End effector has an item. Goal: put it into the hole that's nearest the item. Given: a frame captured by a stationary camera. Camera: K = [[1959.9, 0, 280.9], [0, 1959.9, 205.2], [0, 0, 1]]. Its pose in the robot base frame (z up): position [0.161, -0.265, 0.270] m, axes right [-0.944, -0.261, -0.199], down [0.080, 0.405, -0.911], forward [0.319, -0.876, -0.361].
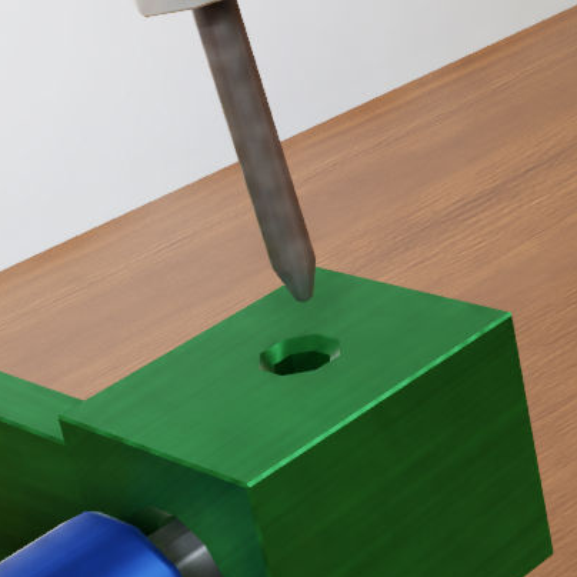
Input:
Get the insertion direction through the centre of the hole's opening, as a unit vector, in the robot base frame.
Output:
[0.00, 0.00, -1.00]
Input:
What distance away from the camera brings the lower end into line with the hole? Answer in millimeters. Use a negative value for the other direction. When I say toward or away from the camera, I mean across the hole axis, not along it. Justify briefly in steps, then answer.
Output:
Lower end at (305, 299), hole at (299, 354)
Gap along the axis ≈ 4.5 mm
Pushed straight in, it lands at (314, 340)
Its miss has a component of 10.3 px away from the camera
Scale that way ≈ 4.37 px/mm
Offset = 10.3 / 4.37 = 2.4 mm
=> -2.4
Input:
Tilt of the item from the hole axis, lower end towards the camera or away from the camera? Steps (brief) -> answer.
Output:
If it were straight, the item would be seen about 66° from end-on
It's seen about 71° from end-on
Its back end leans 71 - 66 = 5° away from the camera, so its lower end points towards the camera
=> towards
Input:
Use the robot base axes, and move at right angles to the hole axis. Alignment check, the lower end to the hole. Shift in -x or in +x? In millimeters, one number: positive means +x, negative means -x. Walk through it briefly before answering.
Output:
Move right ≈ -1.7 mm, along [-0.94, -0.34, 0.00]
Move away from the camera ≈ -2.4 mm, along [0.34, -0.94, 0.00]
x: -1.7 × -0.94 + -2.4 × 0.34 = 0.8 mm
=> 0.8
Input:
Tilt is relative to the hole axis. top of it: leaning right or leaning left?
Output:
left
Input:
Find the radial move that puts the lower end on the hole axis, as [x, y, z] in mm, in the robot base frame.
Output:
[0.8, 2.8, 0.0]
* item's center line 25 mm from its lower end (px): (231, 60)
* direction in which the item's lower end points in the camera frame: [0.28, 0.92, 0.28]
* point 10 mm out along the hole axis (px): (279, 262)
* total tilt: 7°
